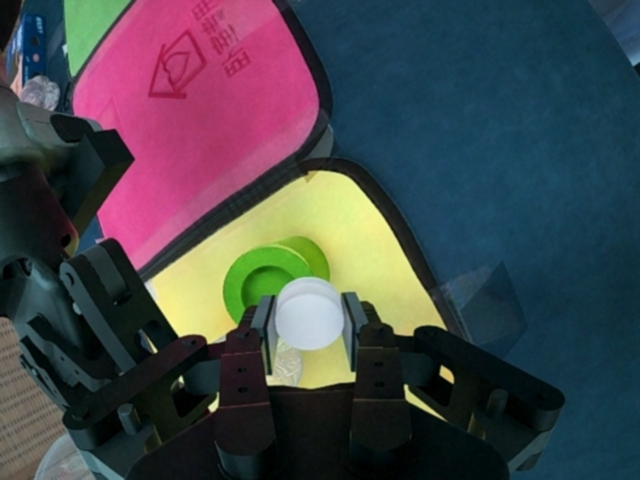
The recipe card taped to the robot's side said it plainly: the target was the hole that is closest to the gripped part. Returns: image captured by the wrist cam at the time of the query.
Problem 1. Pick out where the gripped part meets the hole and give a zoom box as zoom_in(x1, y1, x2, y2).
zoom_in(210, 210, 400, 400)
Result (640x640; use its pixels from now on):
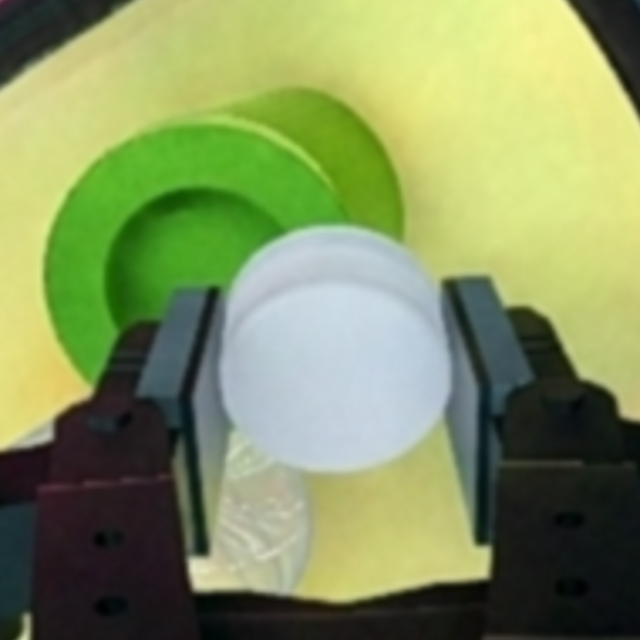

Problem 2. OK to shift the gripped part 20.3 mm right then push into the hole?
Not yet. That move goes the wrong way. Swing the gripped part's rear end 3 degrees right and 15 degrees toward the top of the picture, pivoting on its leading end. Shift the gripped part 20.3 mm left. Then push it straight in.

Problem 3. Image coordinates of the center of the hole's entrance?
(202, 284)

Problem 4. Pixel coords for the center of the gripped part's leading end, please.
(333, 321)

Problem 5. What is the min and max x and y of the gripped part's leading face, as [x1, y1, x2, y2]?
[225, 225, 440, 408]

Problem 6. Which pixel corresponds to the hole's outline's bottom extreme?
(205, 378)

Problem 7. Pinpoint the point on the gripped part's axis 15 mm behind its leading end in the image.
(335, 378)

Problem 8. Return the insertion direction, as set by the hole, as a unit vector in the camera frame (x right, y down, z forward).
[-0.11, -0.08, 0.99]

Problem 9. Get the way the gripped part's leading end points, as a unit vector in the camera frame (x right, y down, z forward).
[-0.05, -0.34, 0.94]

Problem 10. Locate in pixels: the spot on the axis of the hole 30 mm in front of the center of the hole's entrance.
(194, 335)

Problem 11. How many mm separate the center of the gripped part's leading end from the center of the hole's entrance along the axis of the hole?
Hard to tell when looking along the axis: about 20 to 40 mm. A side view would help.

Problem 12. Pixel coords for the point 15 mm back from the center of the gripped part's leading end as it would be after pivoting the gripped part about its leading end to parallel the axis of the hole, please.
(342, 351)

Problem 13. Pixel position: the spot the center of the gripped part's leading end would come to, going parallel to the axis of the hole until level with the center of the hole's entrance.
(321, 280)

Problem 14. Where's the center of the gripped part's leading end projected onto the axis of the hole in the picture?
(195, 326)
